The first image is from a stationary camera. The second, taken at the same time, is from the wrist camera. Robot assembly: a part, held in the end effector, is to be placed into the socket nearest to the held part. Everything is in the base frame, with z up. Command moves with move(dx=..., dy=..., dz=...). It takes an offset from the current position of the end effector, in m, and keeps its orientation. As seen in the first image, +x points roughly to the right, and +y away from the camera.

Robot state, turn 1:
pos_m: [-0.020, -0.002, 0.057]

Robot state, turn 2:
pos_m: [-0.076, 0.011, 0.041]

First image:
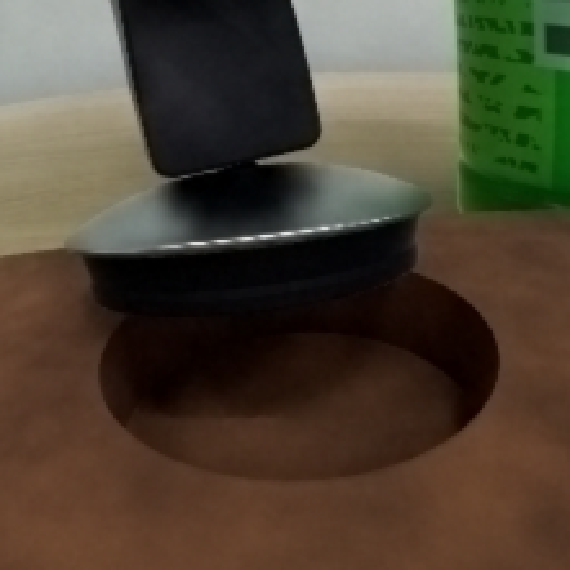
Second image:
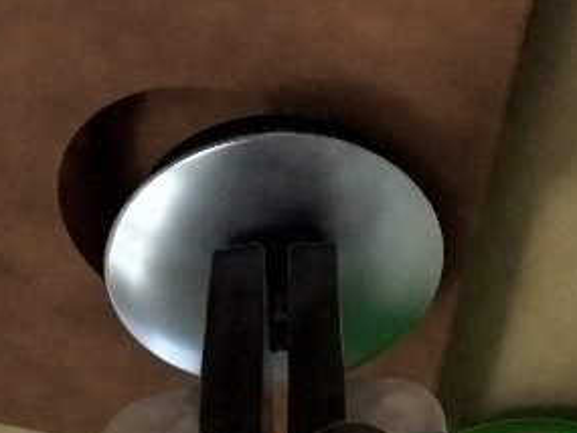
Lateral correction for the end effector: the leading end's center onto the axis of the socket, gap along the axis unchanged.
move(dx=0.003, dy=-0.011, dz=0.000)
